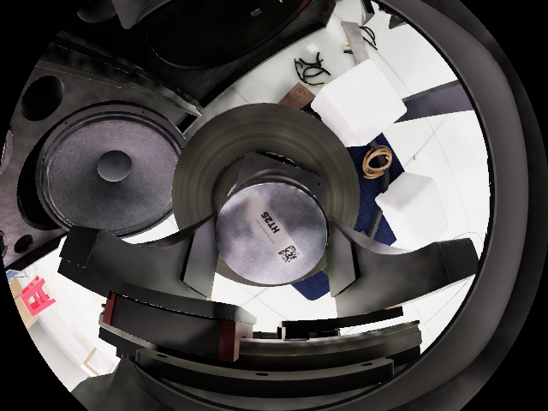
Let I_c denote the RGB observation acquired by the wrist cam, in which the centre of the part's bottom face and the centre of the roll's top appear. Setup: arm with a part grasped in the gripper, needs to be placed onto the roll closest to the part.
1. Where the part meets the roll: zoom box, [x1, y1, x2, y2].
[90, 71, 430, 411]
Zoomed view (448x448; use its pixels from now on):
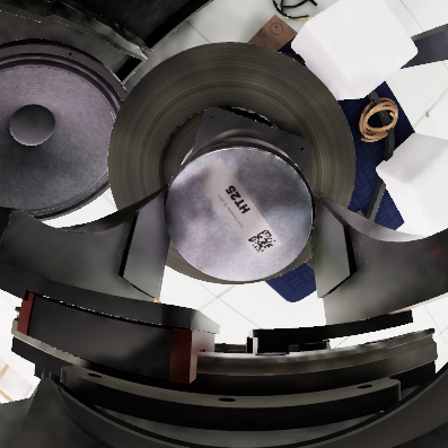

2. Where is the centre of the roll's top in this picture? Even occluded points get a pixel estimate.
(227, 178)

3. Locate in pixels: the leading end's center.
(242, 175)

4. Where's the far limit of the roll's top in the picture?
(209, 283)

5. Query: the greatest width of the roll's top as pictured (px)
250 px

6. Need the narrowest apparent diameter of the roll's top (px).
242 px

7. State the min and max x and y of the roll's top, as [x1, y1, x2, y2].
[107, 41, 355, 284]

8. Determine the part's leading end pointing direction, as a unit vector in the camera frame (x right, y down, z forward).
[0.03, -0.28, 0.96]

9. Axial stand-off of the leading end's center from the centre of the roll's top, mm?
Can't tell exactly at this size: about 1 to 24 mm. A closer look would settle it.

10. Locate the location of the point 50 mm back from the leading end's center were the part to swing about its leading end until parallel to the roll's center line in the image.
(241, 195)

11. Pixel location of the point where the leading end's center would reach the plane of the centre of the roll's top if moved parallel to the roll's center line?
(242, 173)

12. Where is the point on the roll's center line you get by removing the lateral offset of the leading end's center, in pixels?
(226, 180)

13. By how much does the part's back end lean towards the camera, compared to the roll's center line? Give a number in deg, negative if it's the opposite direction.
-1

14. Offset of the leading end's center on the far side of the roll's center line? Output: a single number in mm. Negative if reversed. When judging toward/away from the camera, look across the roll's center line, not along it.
-7.0

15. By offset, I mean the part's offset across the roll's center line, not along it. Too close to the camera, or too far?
Too close.
